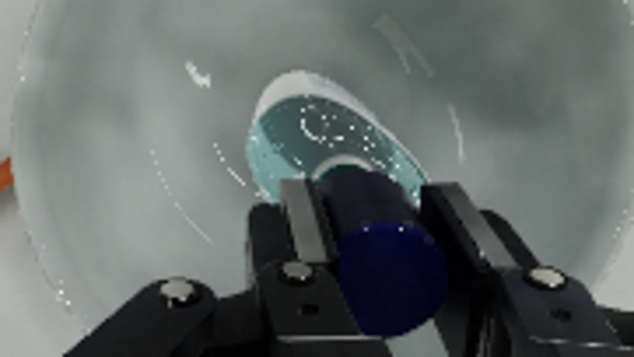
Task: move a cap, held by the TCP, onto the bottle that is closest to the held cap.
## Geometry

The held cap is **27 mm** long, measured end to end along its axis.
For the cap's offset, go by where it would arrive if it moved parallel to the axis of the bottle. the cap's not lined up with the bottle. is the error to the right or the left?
to the right
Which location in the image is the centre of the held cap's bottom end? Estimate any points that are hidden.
[356, 220]
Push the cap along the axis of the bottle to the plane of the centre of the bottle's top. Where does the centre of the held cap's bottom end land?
[351, 206]
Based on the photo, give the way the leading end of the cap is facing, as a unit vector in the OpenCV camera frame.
[0.03, -0.40, 0.92]
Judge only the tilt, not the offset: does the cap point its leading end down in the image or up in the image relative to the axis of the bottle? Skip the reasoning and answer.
Up
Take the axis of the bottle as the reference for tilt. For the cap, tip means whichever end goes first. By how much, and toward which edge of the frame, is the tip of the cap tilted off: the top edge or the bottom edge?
12.3° toward the top edge
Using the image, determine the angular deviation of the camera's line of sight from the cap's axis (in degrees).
28.2 deg
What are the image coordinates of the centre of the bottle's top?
[344, 188]
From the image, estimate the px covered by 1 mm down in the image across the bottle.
4.3
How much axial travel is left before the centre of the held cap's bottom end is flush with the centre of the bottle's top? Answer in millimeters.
Hard to tell from nearly end-on: probably 1 to 21 mm. A side view would settle it.
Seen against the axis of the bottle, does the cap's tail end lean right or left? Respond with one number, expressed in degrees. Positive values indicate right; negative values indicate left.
5.6
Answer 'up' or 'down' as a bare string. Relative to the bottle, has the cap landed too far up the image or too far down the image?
down
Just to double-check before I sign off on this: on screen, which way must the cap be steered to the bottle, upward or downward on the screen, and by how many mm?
Upward, 4.1 mm
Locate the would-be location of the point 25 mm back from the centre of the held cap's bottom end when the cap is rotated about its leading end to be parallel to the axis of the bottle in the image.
[369, 253]
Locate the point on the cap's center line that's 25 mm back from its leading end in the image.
[381, 281]
